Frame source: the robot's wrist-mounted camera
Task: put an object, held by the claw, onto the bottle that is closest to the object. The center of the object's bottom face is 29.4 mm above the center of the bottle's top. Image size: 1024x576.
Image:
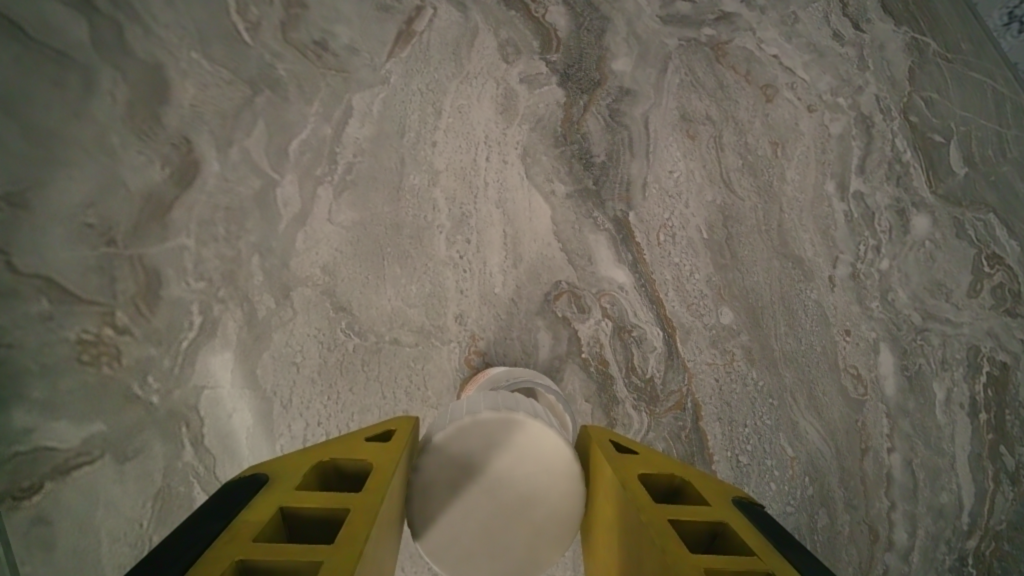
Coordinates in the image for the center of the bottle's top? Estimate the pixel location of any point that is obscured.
(527, 434)
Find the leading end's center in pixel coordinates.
(494, 469)
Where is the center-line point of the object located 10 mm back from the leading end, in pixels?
(496, 488)
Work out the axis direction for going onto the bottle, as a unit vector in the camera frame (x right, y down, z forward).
[-0.15, 0.18, 0.97]
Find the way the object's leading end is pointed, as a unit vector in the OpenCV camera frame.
[-0.09, -0.01, 1.00]
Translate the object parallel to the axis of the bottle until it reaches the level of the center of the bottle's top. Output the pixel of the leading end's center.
(484, 446)
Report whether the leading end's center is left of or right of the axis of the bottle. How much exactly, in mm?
15 mm left
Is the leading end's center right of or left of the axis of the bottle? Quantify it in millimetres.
15 mm left
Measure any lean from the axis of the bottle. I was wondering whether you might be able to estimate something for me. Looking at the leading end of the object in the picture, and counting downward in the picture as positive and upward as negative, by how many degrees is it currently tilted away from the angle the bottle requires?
-11°
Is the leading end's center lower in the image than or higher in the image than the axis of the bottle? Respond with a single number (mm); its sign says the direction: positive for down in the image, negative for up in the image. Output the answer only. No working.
3
